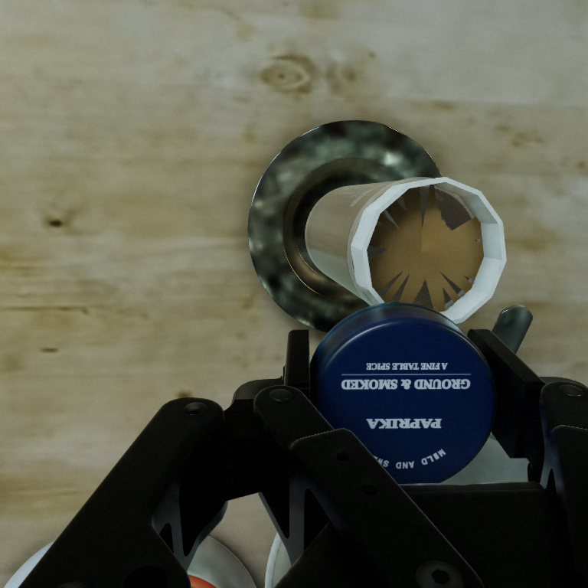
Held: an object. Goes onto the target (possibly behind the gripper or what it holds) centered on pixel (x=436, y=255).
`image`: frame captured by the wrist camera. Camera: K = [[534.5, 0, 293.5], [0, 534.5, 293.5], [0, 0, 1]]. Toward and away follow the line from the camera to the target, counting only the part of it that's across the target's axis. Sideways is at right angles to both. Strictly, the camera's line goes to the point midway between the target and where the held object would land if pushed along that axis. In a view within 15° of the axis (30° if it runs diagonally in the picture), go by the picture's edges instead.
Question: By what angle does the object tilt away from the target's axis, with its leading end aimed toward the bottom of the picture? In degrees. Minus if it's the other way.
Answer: -7
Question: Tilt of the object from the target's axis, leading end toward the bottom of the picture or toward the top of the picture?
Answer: Up
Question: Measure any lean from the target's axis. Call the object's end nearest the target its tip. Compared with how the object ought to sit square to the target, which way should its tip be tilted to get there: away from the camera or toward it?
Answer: Toward it
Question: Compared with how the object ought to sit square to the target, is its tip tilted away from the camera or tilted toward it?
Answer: Away from the camera
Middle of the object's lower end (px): (393, 386)
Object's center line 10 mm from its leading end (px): (399, 400)
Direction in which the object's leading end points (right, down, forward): [-0.01, -0.22, 0.97]
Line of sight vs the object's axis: 25°
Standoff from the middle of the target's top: 4.8 mm
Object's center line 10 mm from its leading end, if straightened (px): (405, 398)
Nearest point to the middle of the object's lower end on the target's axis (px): (442, 256)
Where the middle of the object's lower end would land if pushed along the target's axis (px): (387, 380)
